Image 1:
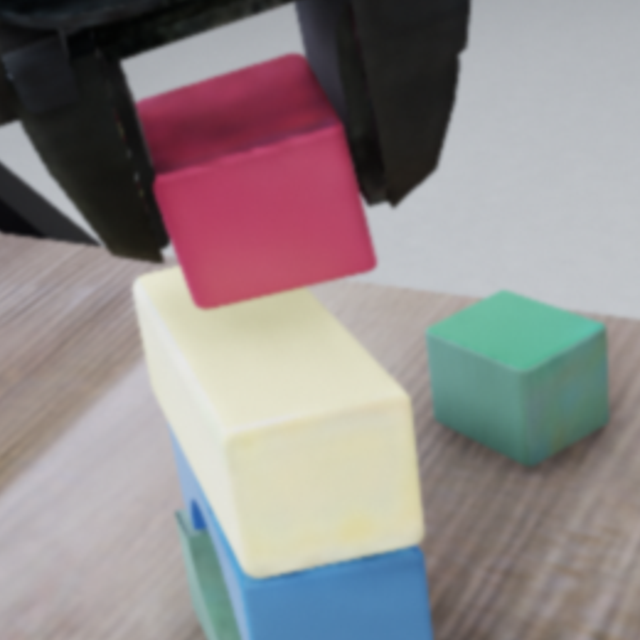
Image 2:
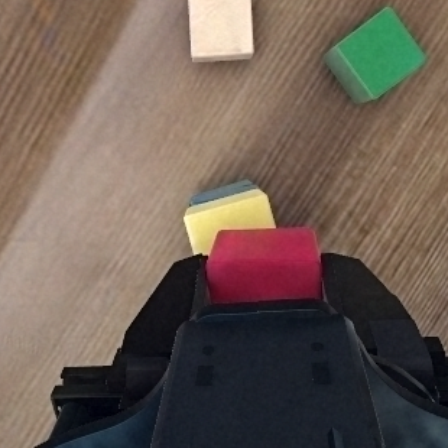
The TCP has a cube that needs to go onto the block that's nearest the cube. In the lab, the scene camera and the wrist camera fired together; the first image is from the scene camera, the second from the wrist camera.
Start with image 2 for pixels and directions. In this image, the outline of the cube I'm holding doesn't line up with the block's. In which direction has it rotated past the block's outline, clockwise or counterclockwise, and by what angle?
Clockwise, 12.1°.
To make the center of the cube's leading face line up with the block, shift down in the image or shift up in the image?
Down
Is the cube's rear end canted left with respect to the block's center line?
Yes
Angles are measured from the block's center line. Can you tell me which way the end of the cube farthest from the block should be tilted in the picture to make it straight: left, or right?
Right
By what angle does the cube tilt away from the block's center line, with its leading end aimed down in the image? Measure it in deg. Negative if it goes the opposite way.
-9.8
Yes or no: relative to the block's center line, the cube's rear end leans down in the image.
Yes
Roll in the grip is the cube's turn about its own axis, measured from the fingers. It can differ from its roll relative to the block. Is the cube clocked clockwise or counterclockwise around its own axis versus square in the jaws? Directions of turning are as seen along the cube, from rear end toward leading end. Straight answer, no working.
Clockwise
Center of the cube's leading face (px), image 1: (269,246)
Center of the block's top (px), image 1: (248,323)
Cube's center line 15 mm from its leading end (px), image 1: (250,179)
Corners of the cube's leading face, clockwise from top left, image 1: (177,224), (339,181), (381,272), (193,316)
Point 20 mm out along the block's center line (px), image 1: (233,224)
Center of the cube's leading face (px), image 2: (268,271)
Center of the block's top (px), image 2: (248,288)
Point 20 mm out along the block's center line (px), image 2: (253,305)
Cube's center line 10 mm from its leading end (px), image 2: (267,284)
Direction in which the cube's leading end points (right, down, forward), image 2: [0.15, -0.24, 0.96]
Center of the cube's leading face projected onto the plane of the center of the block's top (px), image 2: (264,264)
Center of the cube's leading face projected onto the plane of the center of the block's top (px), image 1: (276,298)
